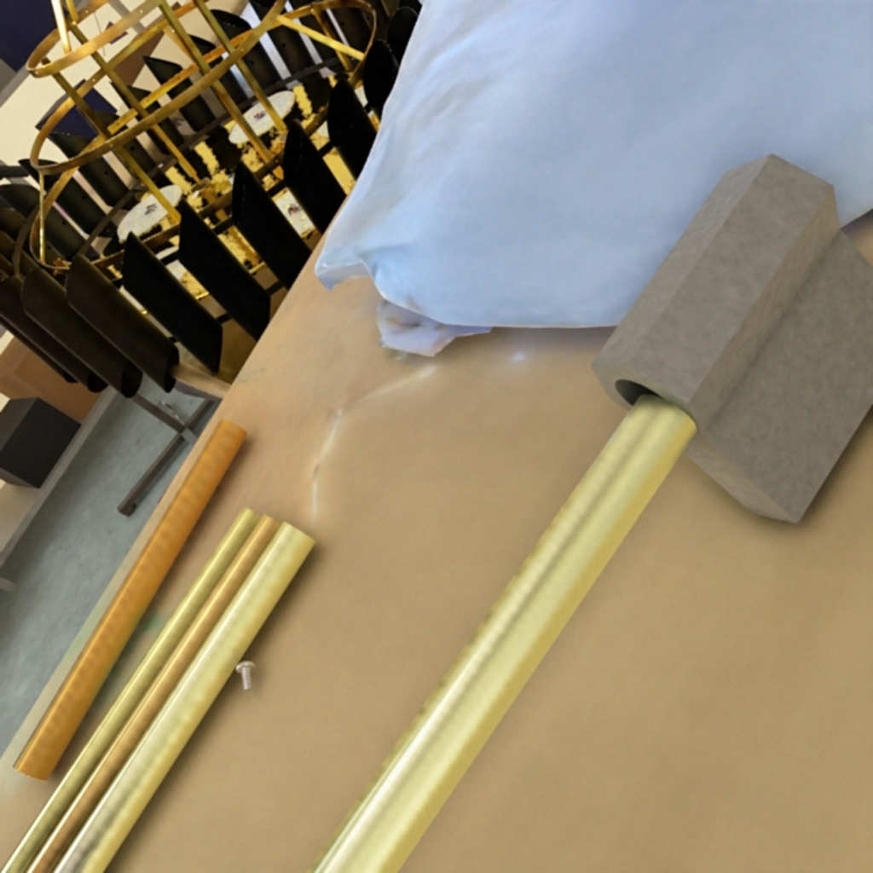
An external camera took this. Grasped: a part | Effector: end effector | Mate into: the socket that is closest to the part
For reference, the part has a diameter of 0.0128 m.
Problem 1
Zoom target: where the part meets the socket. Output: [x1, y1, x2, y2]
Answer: [470, 360, 740, 630]
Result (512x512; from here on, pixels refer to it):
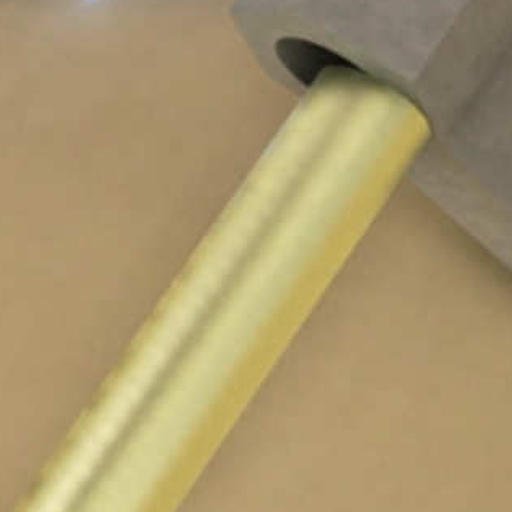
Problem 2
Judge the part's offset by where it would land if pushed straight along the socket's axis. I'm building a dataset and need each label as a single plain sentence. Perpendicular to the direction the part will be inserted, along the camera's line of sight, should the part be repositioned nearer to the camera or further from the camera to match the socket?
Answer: It should be repositioned further from the camera.
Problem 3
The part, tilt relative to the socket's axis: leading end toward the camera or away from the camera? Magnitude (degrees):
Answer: away, 1°
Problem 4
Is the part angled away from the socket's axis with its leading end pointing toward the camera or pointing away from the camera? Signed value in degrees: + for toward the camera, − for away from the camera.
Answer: -1
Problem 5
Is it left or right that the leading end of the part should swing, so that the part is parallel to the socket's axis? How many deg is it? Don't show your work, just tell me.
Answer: left, 1°
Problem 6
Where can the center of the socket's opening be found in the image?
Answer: (333, 78)
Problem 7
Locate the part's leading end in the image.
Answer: (374, 104)
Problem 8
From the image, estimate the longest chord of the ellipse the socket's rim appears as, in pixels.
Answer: 138 px
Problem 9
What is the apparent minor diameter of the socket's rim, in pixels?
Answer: 45 px
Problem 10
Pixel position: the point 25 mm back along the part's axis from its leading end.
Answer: (240, 297)
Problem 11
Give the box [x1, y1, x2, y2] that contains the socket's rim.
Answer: [275, 37, 395, 119]
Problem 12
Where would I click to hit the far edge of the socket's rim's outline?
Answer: (322, 97)
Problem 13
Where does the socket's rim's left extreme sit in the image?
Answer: (275, 42)
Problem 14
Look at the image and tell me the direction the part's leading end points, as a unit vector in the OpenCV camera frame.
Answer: [0.59, -0.79, 0.17]
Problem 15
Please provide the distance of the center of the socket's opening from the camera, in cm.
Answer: 16.1 cm
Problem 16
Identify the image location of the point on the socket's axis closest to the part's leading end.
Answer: (330, 83)
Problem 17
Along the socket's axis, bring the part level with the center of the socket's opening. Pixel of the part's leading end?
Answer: (377, 99)
